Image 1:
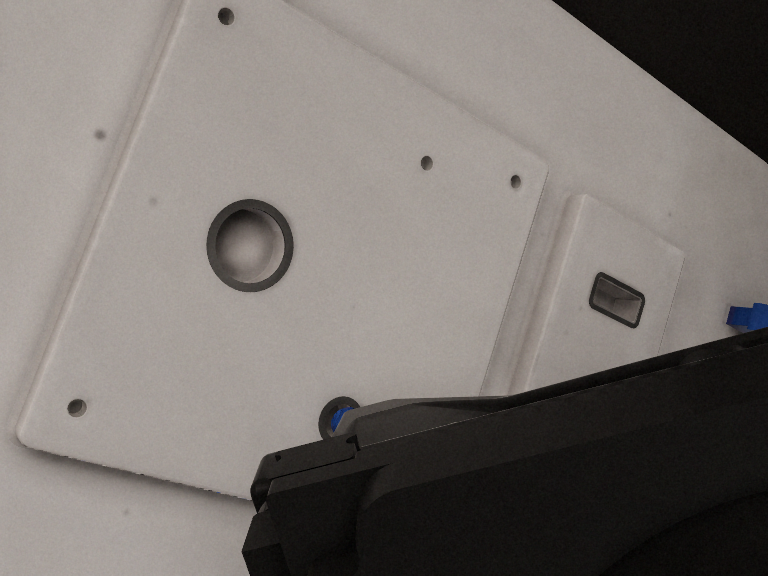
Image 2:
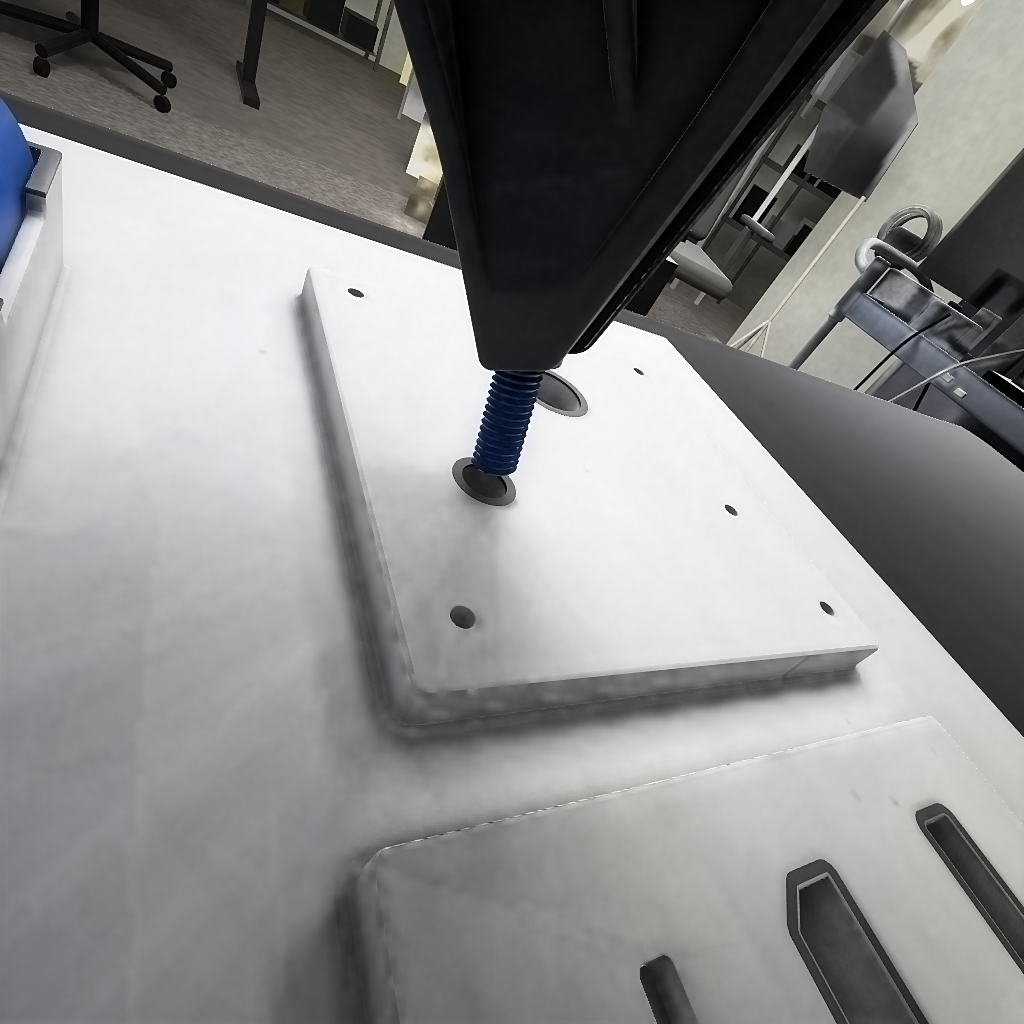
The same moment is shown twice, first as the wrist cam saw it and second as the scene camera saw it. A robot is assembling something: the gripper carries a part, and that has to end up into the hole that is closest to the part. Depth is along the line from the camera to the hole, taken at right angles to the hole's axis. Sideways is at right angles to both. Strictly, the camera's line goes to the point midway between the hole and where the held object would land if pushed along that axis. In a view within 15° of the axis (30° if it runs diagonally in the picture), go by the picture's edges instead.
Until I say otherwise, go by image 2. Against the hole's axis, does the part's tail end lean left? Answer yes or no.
yes
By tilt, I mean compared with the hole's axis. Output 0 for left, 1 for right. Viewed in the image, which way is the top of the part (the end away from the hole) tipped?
0
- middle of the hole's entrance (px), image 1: [341, 421]
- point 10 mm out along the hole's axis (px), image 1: [361, 429]
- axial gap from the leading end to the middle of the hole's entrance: 3.4 mm
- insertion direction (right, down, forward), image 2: [-0.43, 0.69, 0.58]
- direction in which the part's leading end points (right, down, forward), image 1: [-0.29, -0.07, 0.95]
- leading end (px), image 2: [493, 466]
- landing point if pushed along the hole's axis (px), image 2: [485, 479]
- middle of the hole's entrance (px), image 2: [484, 480]
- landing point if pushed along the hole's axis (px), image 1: [340, 420]
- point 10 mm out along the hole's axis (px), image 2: [508, 438]
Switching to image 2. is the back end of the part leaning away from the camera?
yes
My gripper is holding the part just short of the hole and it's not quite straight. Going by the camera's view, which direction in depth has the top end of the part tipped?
Away from the camera
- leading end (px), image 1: [347, 422]
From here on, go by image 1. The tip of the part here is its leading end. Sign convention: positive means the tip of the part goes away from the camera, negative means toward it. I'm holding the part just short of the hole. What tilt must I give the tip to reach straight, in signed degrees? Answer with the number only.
-13
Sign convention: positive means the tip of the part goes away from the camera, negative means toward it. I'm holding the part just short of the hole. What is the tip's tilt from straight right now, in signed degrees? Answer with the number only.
13
